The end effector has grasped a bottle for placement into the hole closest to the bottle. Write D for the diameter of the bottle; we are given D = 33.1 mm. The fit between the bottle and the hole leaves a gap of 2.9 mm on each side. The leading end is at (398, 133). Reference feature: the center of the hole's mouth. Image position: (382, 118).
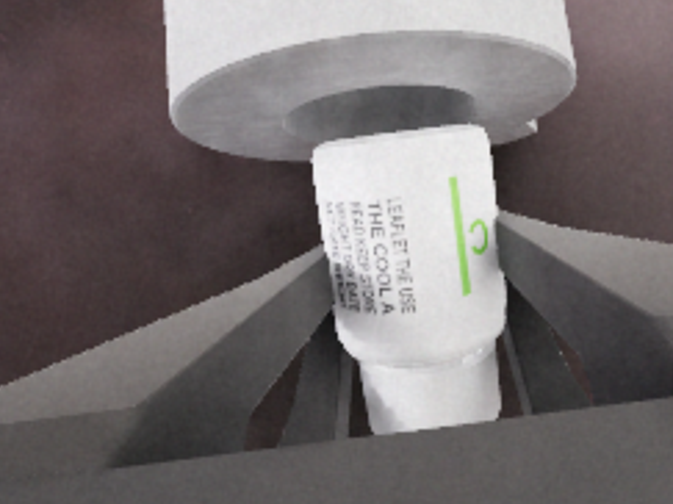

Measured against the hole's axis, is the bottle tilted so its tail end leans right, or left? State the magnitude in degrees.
right, 1 deg
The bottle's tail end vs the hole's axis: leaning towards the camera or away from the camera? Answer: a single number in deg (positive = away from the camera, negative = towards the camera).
15
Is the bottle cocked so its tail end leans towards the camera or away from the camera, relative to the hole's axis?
away
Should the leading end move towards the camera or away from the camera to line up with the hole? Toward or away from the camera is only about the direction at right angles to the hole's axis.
away
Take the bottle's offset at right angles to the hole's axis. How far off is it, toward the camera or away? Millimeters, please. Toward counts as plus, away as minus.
+6.9 mm
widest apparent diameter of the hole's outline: 197 px
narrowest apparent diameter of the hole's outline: 56 px
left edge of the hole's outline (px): (284, 129)
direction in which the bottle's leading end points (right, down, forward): [-0.12, -0.99, -0.10]
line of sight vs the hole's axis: 74 deg
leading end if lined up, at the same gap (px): (385, 143)
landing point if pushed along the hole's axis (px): (395, 107)
